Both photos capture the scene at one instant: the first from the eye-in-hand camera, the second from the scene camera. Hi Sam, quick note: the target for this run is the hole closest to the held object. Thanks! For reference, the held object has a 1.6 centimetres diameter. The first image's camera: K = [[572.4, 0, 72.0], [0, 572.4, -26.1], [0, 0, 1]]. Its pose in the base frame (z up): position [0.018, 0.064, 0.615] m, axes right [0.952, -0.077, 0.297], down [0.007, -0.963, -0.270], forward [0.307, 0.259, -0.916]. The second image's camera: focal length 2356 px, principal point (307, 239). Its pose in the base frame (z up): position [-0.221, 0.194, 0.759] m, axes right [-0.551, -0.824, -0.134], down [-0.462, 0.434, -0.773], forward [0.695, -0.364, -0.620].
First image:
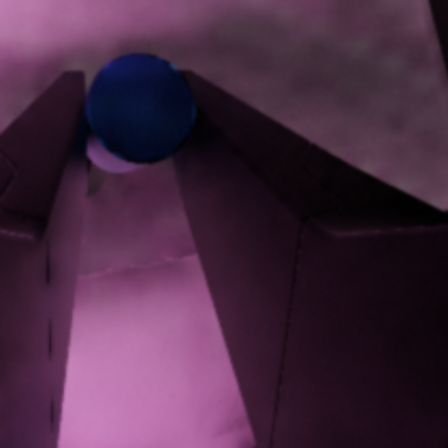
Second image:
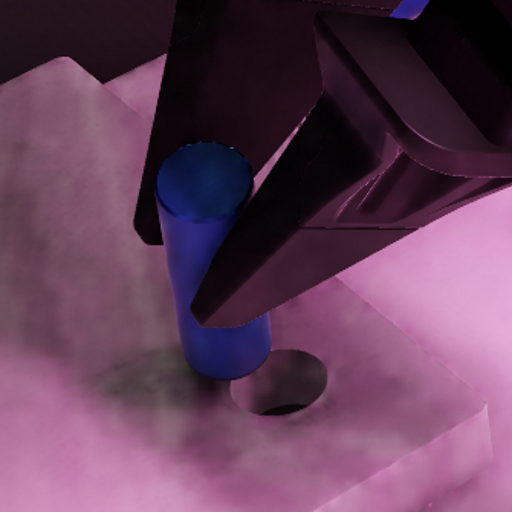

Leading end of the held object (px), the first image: (116, 135)
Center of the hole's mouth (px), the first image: (75, 159)
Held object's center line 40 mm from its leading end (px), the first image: (134, 114)
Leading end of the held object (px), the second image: (226, 343)
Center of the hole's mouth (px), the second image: (278, 381)
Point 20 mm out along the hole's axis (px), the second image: (262, 295)
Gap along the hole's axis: 6 mm
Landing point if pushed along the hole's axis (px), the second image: (232, 370)
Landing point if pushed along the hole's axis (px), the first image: (106, 135)

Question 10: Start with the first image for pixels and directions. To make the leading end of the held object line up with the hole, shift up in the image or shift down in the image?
Down

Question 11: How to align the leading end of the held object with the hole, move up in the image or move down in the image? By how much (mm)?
Down, 5 mm

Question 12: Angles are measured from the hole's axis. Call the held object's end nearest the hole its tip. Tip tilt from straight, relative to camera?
17° away from the camera.

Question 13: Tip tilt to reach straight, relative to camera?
17° toward the camera.

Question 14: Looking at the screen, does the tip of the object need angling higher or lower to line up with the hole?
Higher

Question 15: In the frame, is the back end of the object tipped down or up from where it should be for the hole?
up

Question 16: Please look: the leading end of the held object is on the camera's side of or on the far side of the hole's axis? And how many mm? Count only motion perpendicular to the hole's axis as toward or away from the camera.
Far side, 8 mm

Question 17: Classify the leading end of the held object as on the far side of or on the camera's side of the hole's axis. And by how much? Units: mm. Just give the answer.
Far side, 8 mm
